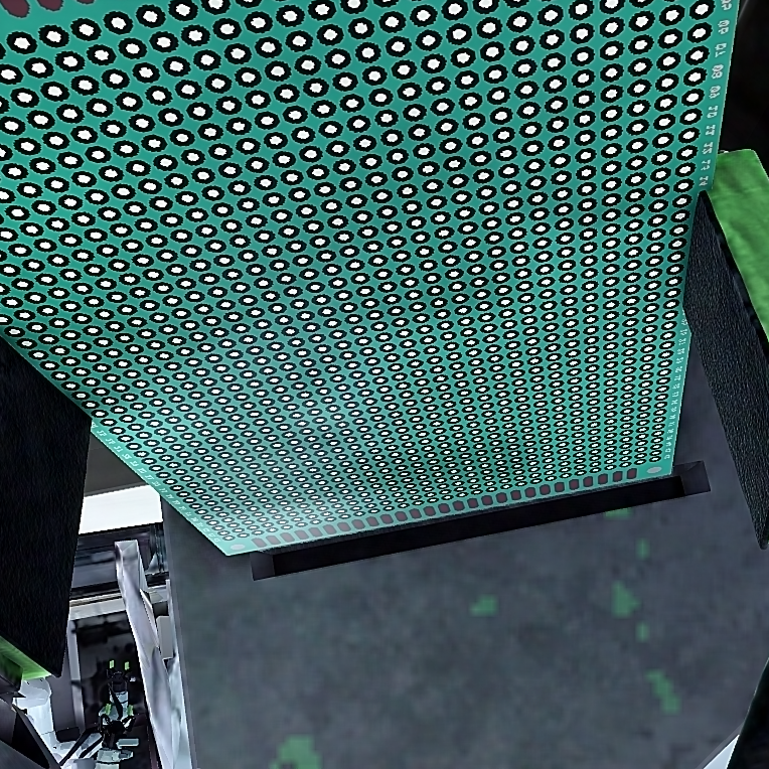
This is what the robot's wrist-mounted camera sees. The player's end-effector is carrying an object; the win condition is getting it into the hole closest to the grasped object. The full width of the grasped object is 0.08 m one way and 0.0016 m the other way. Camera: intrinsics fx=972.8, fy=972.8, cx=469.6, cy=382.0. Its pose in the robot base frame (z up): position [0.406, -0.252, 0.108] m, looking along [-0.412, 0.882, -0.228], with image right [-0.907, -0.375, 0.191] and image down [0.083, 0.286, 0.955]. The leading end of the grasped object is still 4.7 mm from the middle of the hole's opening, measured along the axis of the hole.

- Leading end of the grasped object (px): (446, 511)
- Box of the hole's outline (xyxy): [248, 459, 711, 580]
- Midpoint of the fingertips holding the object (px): (355, 233)
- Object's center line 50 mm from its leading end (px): (391, 378)
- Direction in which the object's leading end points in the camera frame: [0.12, 0.47, 0.87]
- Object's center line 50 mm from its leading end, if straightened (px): (434, 471)
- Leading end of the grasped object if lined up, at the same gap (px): (481, 517)
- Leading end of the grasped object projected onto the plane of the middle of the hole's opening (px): (447, 514)
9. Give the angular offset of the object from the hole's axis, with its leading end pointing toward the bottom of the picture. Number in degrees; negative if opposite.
+15
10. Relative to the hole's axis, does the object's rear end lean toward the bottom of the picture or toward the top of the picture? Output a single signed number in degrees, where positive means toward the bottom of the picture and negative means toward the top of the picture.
-15
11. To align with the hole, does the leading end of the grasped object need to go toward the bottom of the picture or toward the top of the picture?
Down
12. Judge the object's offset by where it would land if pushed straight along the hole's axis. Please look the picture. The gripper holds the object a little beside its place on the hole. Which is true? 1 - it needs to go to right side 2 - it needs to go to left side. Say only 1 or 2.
1
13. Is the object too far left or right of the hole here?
left
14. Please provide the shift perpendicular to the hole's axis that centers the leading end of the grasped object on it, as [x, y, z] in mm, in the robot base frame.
[-5.4, -2.3, 2.2]
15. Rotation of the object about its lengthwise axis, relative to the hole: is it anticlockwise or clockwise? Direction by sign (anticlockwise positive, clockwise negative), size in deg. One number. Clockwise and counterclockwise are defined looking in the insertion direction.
-2
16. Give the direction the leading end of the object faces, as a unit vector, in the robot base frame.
[-0.44, 0.86, 0.27]
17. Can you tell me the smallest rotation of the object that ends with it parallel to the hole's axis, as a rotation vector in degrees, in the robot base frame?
[-15, -6, -4]
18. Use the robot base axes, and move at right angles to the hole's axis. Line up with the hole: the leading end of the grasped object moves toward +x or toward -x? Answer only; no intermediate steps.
-x
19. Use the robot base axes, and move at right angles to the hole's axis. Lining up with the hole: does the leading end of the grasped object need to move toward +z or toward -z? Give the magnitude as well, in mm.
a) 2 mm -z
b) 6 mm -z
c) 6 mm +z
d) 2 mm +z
d
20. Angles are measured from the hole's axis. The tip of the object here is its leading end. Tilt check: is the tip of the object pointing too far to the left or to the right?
right
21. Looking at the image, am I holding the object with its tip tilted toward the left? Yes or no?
No
